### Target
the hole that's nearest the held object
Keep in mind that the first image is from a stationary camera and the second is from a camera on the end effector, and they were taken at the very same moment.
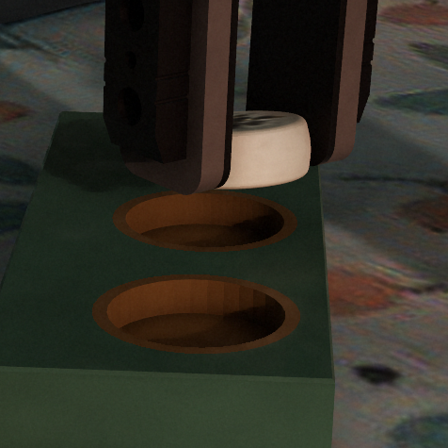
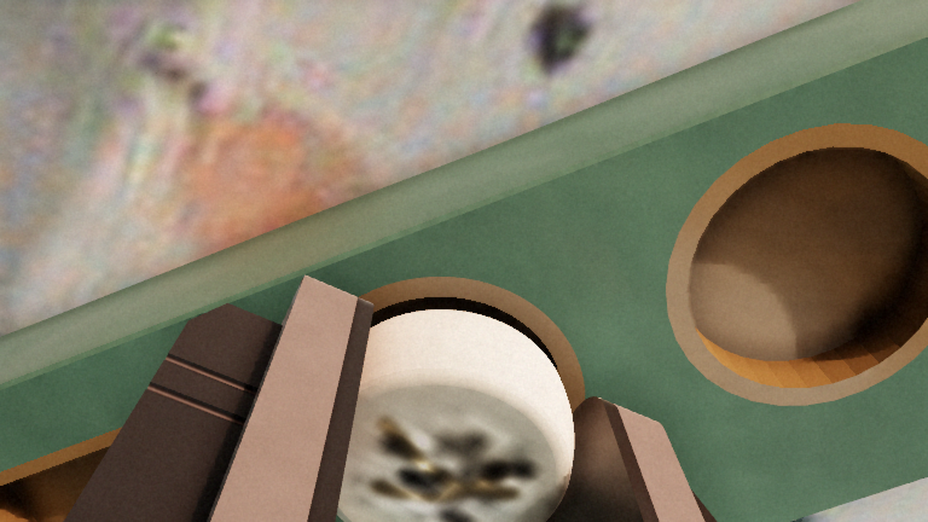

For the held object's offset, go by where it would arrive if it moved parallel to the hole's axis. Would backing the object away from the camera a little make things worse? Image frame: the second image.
No
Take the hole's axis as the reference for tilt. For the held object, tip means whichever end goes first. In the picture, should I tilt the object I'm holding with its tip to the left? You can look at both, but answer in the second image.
Yes
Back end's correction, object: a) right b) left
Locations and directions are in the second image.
a
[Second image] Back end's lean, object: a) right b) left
b
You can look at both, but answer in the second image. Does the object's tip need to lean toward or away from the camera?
It needs to lean away from the camera.
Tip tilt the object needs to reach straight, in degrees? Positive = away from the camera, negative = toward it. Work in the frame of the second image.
+7°
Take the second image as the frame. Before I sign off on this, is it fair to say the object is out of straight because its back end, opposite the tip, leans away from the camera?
Yes
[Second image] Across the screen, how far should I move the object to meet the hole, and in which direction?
0.8 mm to the left
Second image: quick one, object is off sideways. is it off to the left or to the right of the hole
to the right
